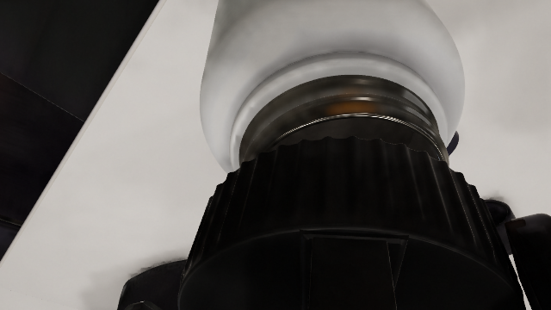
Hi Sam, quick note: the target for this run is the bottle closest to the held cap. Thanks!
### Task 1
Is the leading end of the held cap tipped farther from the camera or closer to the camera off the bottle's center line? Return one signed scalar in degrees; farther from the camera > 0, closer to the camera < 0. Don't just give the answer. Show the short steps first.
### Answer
If it were straight, the held cap would be seen about 56° from end-on
It's seen about 53° from end-on
Its rear end leans 56 - 53 = 3° closer to the camera, so its leading end points farther from the camera
Answer: 3
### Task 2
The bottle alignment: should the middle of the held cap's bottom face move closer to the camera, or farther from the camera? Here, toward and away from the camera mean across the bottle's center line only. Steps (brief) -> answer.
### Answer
Leading end at (340, 242), bottle at (344, 194)
Gap along the axis ≈ 17.8 mm
Pushed straight on, it lands at (331, 189)
Its miss has a component of 7.0 px closer to the camera
Scale that way ≈ 2.33 px/mm
Offset = 7.0 / 2.33 = 3.0 mm
Answer: Farther
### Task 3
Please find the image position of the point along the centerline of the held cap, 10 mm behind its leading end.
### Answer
(340, 278)
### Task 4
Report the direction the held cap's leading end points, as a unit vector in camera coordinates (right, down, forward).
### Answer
[0.10, -0.65, 0.75]
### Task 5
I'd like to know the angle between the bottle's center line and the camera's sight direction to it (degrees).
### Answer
50
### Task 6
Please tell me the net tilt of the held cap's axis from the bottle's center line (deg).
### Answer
7
